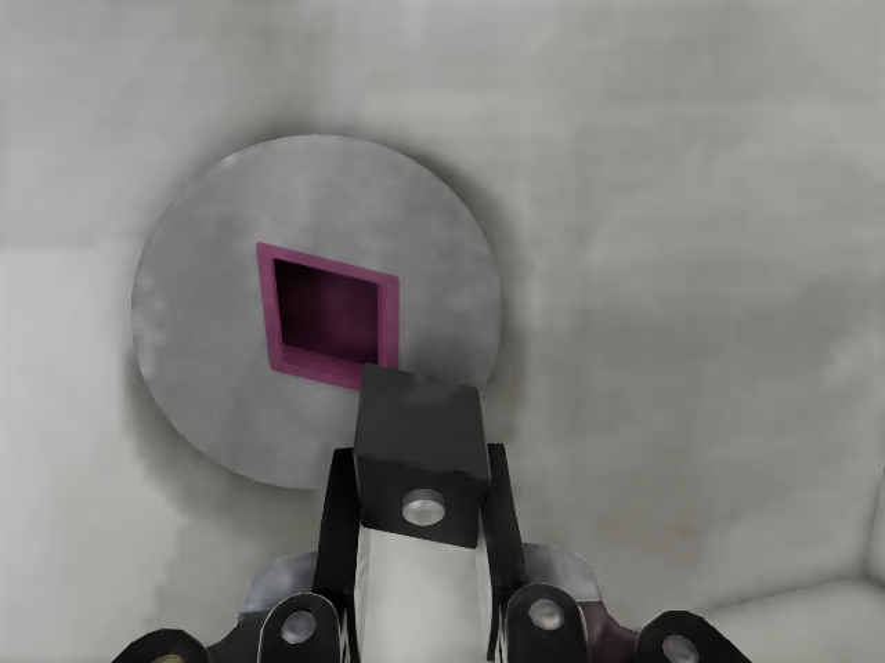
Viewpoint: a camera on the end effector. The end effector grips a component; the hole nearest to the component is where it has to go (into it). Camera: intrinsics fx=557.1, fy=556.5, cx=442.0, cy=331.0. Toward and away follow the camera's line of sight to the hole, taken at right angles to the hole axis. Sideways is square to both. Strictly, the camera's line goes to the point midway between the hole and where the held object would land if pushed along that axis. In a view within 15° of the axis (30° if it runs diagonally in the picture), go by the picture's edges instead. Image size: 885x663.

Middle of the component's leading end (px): (420, 413)
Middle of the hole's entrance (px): (331, 325)
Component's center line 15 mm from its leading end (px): (420, 465)
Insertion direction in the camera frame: [-0.25, -0.23, 0.94]
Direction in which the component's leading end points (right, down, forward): [-0.03, -0.62, 0.79]
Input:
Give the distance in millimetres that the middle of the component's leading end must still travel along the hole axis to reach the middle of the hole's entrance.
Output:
Unclear when looking along the axis: about 6 to 21 mm. A look from the side would help.
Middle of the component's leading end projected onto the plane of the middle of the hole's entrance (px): (407, 390)
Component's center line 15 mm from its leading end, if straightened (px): (435, 440)
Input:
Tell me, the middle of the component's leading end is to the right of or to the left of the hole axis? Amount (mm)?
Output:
Right, 10.6 mm
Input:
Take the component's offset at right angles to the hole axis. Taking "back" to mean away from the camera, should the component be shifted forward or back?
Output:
forward
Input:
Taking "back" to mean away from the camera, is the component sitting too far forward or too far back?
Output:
too far back
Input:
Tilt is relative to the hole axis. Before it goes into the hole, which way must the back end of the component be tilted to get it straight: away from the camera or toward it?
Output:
The back end must be tilted 19° toward the camera.
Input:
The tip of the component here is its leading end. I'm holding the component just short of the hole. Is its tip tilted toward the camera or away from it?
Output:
Toward the camera.
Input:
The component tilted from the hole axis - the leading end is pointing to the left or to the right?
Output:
Right
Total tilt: 27°
